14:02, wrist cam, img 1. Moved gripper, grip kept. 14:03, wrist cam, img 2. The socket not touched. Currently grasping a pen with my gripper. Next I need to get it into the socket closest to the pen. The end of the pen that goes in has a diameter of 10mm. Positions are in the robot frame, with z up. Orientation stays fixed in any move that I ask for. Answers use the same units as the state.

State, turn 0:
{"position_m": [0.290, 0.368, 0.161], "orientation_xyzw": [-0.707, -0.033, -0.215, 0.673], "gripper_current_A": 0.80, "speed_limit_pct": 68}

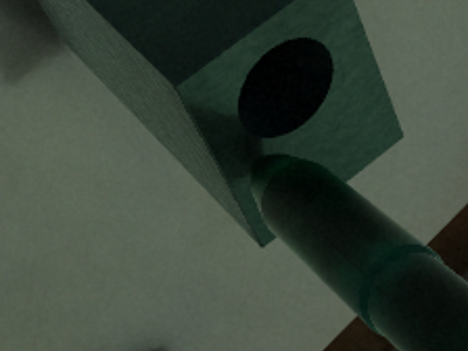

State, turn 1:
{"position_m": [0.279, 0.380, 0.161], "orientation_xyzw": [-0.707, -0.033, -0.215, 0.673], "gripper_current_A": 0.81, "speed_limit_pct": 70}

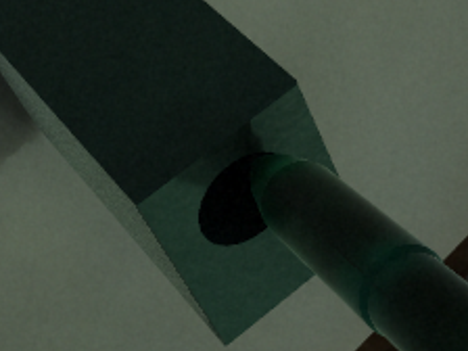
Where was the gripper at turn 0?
[0.290, 0.368, 0.161]
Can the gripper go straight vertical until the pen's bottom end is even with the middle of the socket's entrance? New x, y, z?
[0.279, 0.380, 0.159]
